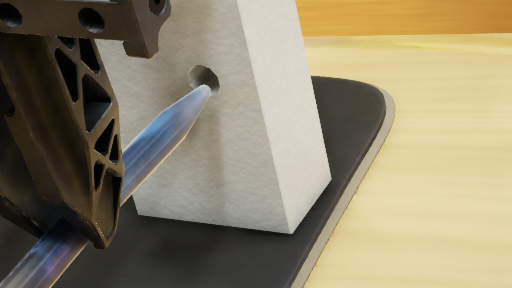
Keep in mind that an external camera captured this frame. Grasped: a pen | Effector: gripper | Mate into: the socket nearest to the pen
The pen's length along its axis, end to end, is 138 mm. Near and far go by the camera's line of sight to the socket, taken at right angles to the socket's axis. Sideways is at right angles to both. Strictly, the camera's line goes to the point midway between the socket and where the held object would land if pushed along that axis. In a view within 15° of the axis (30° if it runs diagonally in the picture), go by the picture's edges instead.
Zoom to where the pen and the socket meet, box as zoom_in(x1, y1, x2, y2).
zoom_in(110, 20, 250, 160)
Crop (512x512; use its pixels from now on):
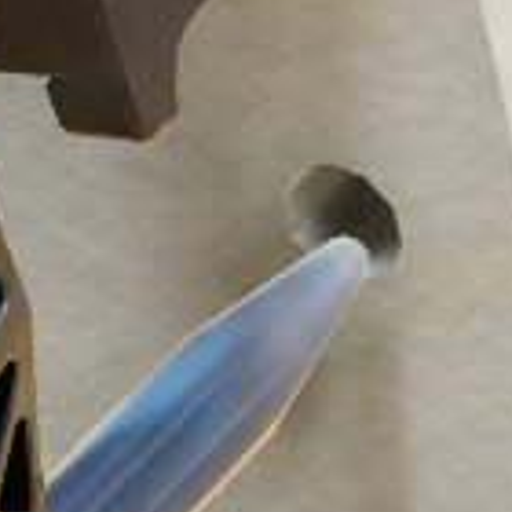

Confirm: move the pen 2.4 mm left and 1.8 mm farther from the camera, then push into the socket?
Yes. It's already straight, so go ahead.
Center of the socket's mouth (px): (341, 222)
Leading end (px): (349, 257)
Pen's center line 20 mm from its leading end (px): (228, 389)
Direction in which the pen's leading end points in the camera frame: [0.43, -0.54, 0.72]

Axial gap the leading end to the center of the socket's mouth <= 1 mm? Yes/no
No
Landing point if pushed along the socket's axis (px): (374, 230)
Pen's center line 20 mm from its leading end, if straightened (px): (226, 388)
